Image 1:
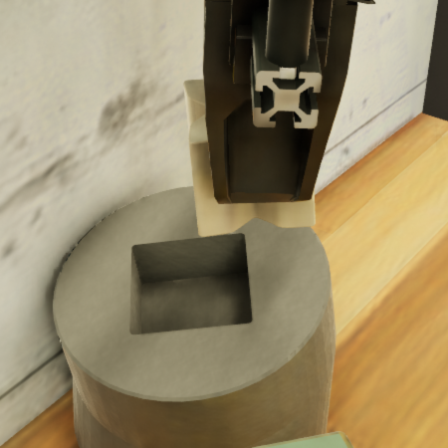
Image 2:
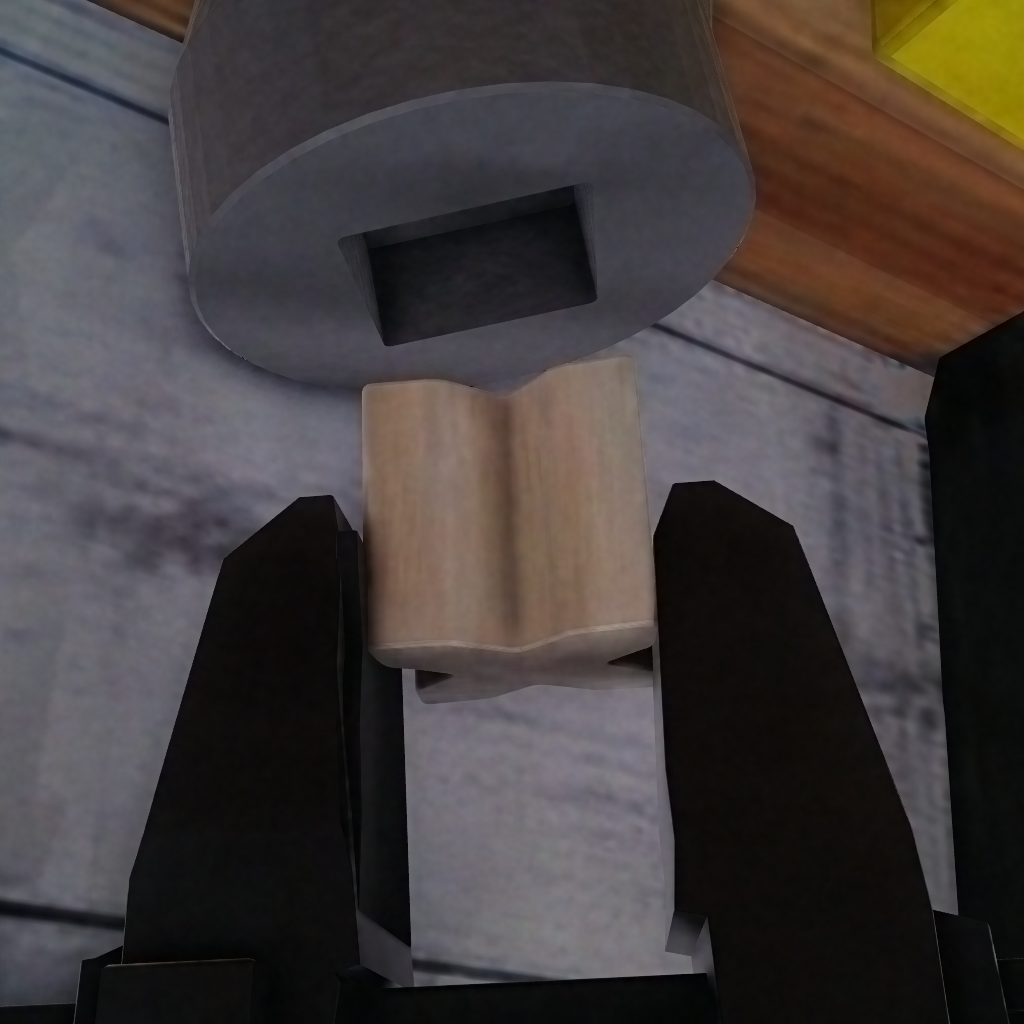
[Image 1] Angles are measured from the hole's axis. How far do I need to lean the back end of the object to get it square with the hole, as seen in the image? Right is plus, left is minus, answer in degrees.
-4°
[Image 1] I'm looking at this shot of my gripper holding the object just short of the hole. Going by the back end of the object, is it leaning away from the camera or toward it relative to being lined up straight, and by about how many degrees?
Away from the camera, 7°
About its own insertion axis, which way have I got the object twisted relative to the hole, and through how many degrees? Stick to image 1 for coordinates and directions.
Counterclockwise, through 3 degrees.
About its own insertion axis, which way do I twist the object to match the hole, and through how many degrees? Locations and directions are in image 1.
Clockwise, through 3 degrees.
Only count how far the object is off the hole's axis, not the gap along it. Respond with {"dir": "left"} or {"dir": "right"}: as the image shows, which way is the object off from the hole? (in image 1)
{"dir": "right"}
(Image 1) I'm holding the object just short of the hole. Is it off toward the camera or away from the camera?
It's off toward the camera.
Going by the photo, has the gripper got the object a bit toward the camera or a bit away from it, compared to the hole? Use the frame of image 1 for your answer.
A bit toward the camera, 3 mm.
